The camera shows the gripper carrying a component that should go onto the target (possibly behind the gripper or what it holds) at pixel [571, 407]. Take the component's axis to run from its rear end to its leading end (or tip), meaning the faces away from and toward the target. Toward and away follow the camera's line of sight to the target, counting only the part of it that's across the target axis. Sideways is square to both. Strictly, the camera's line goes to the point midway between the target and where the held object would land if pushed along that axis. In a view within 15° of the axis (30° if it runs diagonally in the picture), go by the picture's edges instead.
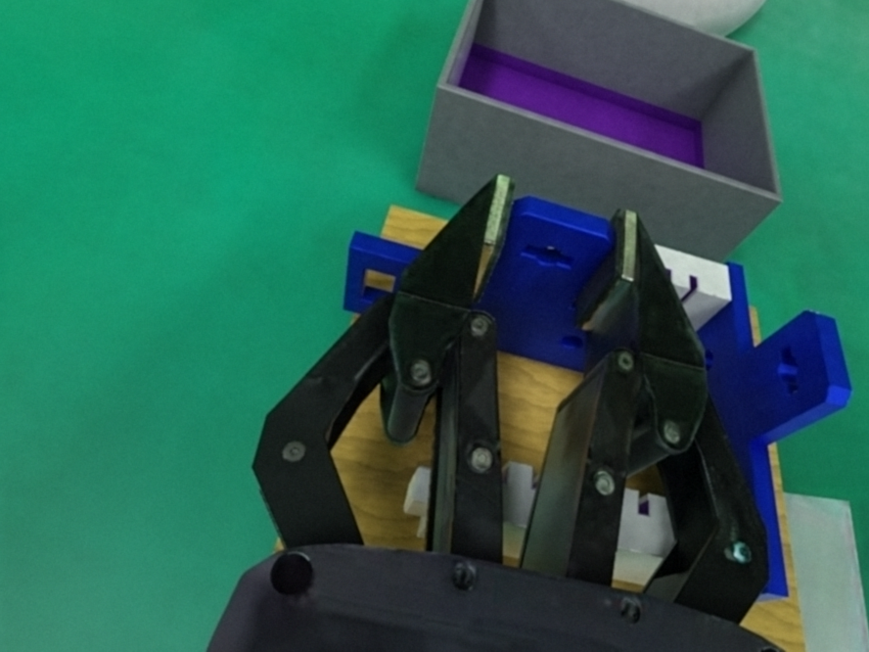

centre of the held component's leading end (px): (496, 342)
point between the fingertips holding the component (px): (550, 227)
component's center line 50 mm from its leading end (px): (545, 254)
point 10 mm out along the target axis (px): (583, 395)
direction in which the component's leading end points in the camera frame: [-0.27, 0.55, 0.79]
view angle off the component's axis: 31.5°
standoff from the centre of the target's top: 2.8 mm
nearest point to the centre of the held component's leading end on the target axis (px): (574, 404)
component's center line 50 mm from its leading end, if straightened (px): (545, 255)
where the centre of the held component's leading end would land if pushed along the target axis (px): (493, 346)

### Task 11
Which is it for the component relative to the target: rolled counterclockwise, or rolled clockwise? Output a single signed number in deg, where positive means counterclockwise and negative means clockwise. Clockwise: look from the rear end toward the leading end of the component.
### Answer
-0.5

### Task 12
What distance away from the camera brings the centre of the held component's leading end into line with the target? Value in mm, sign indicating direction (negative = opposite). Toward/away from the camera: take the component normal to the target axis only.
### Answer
-0.4

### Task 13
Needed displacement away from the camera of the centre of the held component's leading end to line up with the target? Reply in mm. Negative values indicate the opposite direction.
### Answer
-0.4
